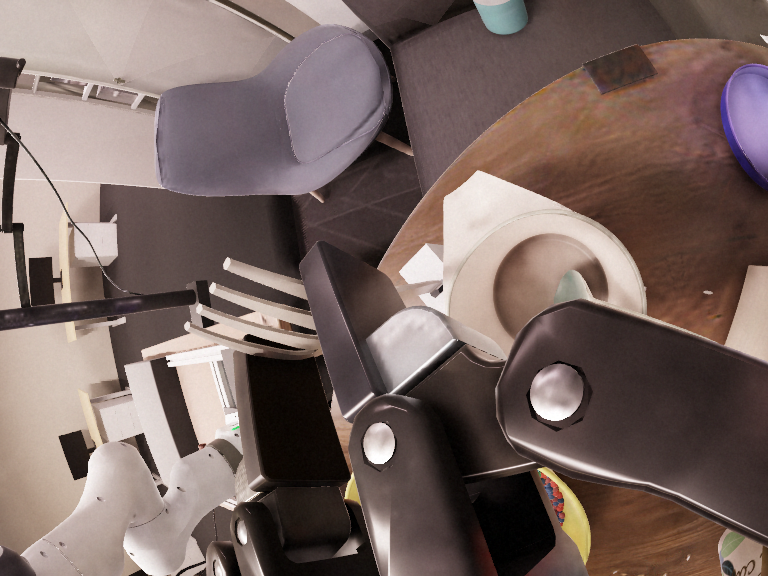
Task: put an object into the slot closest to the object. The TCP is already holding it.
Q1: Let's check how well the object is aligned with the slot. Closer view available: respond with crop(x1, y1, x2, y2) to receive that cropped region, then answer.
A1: crop(380, 230, 480, 330)
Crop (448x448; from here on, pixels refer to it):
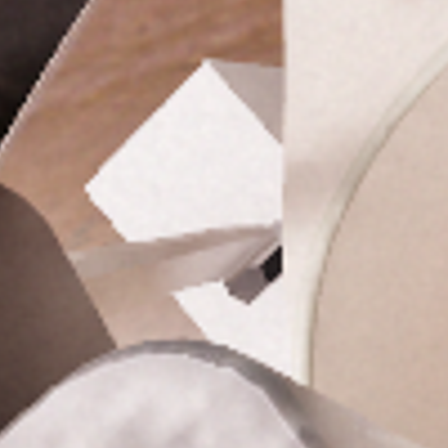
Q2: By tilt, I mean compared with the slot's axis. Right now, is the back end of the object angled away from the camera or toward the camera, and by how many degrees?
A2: Toward the camera, 8 degrees
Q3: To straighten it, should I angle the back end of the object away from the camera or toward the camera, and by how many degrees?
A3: Away from the camera, 8 degrees
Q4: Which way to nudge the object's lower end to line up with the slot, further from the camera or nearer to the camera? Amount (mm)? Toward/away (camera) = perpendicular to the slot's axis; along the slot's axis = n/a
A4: nearer, 0.3 mm
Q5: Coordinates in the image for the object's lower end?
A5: [248, 252]
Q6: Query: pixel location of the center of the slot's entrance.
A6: [262, 263]
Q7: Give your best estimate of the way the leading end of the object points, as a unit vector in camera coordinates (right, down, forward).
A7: [0.37, -0.07, 0.93]
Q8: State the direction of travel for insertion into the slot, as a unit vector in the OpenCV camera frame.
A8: [0.49, -0.08, 0.87]
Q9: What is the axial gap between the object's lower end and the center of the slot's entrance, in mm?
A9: 3.1 mm
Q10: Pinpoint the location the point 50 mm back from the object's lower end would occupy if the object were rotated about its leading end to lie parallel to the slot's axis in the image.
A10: [77, 288]
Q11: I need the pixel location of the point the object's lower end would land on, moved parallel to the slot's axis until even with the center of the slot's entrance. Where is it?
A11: [257, 250]
